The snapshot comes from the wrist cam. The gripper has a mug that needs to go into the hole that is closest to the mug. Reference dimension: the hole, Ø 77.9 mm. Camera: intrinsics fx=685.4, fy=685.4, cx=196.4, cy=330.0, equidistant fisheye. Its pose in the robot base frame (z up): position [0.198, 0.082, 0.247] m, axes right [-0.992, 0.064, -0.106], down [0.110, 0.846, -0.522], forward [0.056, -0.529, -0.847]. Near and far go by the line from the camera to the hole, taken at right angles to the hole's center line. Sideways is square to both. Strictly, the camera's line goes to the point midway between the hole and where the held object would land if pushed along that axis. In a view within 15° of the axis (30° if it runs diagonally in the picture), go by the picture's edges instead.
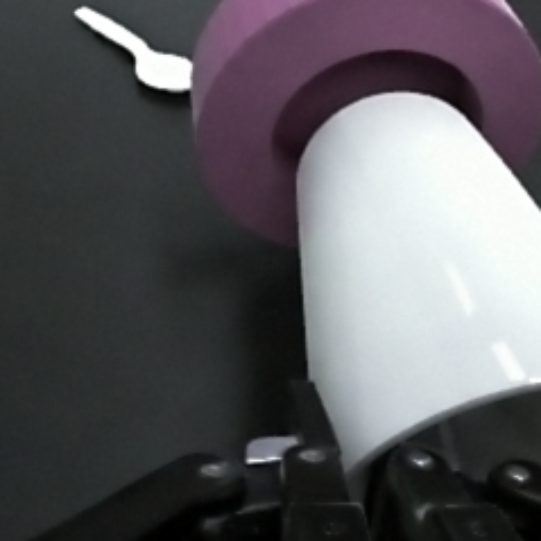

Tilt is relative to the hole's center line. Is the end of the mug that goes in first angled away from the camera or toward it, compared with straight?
away

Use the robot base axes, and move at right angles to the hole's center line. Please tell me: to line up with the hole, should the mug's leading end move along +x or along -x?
+x

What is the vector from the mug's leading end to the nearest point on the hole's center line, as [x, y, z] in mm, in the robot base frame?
[2.9, 0.0, 9.9]

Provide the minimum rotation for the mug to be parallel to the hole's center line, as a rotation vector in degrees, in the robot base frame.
[-12, 0, 2]

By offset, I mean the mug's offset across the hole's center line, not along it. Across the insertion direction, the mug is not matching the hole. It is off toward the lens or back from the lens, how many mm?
Back from the lens, 10 mm.

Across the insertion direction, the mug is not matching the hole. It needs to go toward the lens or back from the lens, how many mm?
Toward the lens, 10 mm.

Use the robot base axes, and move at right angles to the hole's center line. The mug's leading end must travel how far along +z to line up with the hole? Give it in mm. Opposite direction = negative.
10
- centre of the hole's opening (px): (380, 139)
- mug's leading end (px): (391, 176)
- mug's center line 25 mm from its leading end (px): (408, 219)
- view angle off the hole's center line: 45.3°
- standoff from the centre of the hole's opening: 9 mm
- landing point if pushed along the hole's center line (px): (385, 159)
